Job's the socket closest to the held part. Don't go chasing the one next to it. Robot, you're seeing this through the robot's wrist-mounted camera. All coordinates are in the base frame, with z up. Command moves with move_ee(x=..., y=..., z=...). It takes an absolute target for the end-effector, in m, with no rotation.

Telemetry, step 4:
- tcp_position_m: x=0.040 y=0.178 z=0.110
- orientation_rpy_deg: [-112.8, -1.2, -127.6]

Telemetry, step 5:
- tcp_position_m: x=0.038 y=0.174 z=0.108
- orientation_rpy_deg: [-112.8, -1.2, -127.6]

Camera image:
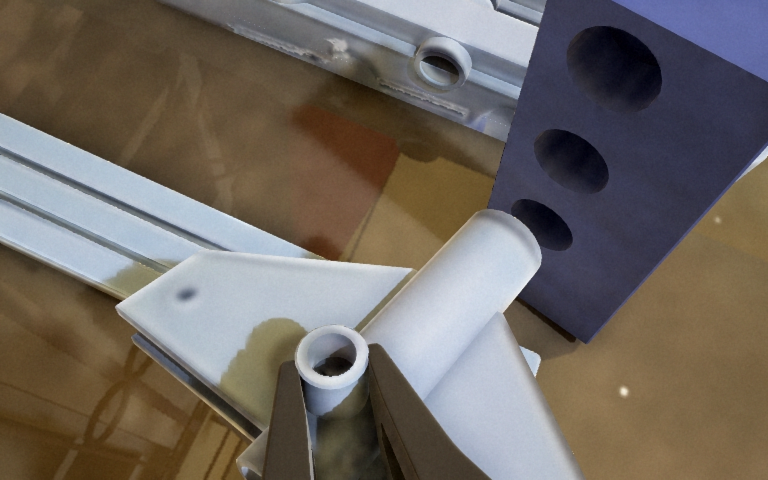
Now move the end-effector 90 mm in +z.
move_ee(x=0.038, y=0.174, z=0.198)
